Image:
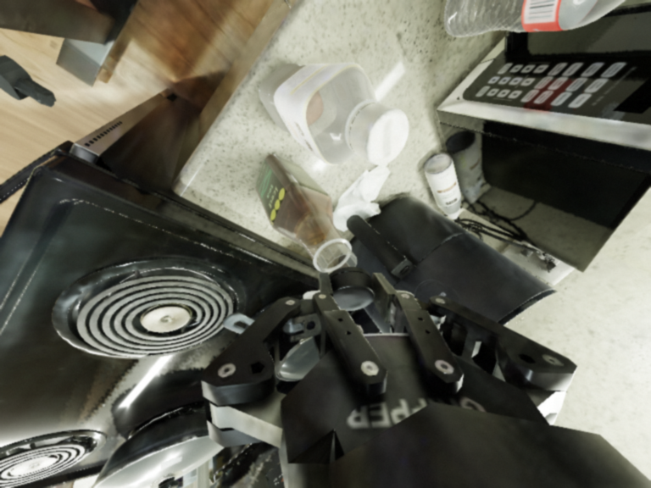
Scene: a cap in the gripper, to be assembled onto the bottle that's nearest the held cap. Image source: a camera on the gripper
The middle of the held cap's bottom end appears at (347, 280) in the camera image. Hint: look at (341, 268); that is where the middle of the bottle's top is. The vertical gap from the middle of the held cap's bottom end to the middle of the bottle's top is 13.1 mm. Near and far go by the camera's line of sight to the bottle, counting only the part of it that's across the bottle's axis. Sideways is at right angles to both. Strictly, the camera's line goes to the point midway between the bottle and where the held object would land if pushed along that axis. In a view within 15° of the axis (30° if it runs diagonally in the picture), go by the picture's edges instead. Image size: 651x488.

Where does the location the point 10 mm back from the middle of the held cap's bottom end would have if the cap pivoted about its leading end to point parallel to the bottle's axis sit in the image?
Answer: (353, 289)

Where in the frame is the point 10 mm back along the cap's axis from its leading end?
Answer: (349, 291)

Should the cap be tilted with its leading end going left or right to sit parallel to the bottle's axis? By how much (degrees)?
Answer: 21° left

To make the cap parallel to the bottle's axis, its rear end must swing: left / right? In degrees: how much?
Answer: 21° right

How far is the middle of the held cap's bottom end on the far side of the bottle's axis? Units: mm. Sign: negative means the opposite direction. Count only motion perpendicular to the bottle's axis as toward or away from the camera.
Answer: 2.1

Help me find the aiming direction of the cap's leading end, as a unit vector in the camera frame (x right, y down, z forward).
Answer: [-0.05, -0.70, 0.71]

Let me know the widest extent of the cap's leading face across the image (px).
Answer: 46

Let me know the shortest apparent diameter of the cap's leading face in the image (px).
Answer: 27

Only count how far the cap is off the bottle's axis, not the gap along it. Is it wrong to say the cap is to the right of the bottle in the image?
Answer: Yes

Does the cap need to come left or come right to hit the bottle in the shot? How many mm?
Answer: Right, 1.4 mm

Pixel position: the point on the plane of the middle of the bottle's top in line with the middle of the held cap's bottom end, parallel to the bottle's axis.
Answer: (340, 270)

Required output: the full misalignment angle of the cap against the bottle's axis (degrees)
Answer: 22
